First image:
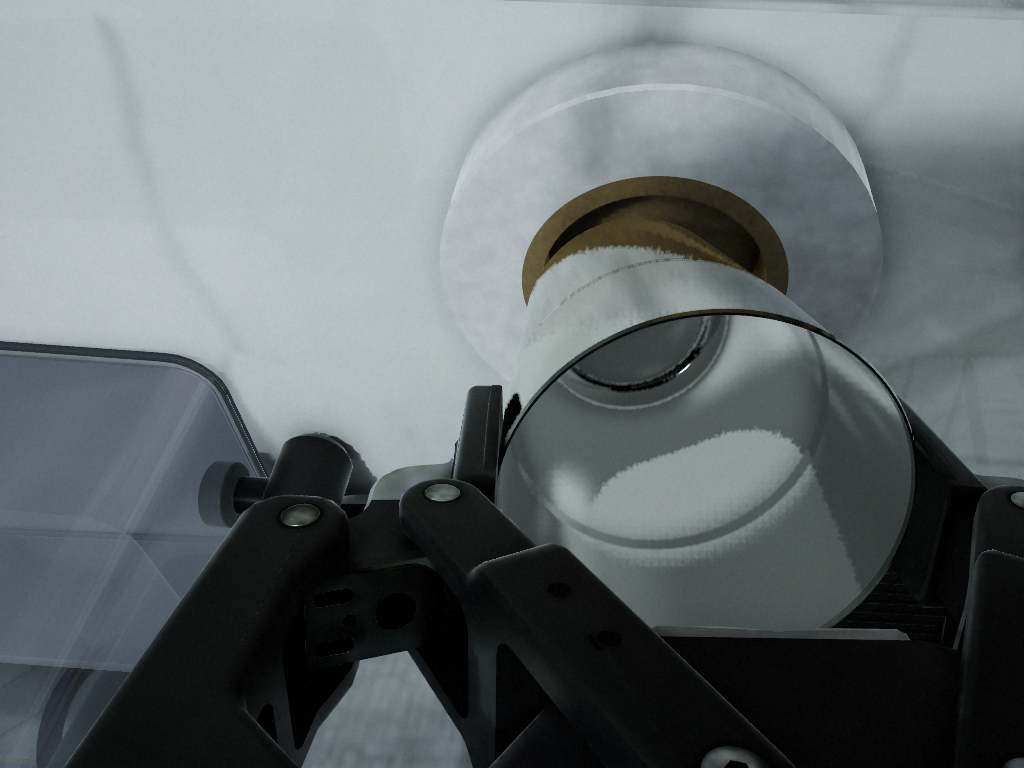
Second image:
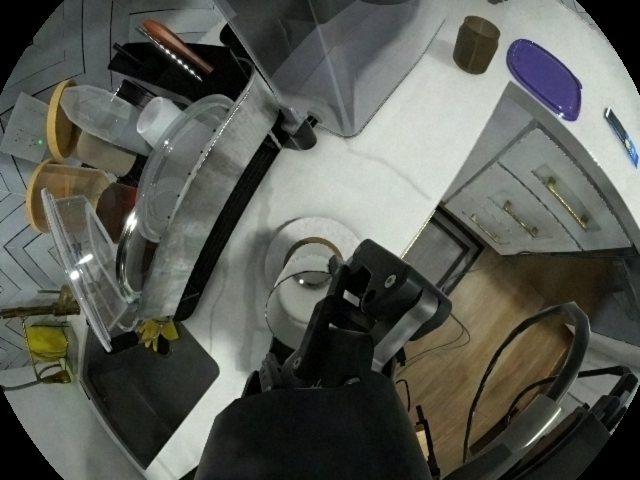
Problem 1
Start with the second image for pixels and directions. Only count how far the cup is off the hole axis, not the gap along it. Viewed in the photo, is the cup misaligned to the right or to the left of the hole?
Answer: Right
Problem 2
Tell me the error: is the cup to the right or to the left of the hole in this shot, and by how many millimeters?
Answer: To the right, 4.7 millimeters
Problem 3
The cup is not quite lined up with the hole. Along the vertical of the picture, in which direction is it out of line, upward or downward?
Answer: Upward
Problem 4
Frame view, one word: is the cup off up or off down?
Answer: up
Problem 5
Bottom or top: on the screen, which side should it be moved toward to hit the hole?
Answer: bottom
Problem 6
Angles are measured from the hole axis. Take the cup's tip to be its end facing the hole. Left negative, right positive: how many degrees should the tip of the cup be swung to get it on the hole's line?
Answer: 14°
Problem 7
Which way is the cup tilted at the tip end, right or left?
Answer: Left
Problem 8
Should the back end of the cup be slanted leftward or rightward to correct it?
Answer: It should be slanted leftward.
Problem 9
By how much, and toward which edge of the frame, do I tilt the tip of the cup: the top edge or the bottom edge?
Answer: 20° toward the bottom edge
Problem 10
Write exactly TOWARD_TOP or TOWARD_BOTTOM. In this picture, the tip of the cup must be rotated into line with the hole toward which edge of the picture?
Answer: TOWARD_BOTTOM
